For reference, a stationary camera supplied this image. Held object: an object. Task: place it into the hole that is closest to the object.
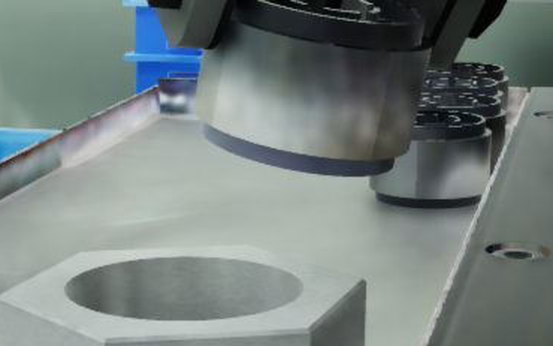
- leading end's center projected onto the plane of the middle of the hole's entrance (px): (295, 260)
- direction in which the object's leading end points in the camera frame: [-0.16, 0.92, 0.35]
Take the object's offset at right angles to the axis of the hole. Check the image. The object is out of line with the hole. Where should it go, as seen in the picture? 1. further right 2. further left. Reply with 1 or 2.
2
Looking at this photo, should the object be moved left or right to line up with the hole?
It should be moved left.
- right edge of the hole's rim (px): (303, 286)
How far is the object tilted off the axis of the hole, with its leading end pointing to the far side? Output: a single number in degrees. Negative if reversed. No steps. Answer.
+4
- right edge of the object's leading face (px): (393, 161)
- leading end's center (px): (297, 145)
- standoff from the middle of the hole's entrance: 19 mm
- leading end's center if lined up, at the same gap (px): (182, 164)
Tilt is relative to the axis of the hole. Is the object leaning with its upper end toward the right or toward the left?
Its upper end is leaning toward the right.
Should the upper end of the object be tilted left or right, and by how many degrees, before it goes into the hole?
Left, 10 degrees
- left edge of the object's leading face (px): (200, 129)
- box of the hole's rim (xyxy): [64, 256, 303, 321]
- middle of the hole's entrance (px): (183, 286)
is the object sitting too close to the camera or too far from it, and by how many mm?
too far from the camera, 16 mm
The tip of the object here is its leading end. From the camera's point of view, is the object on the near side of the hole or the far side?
The far side.
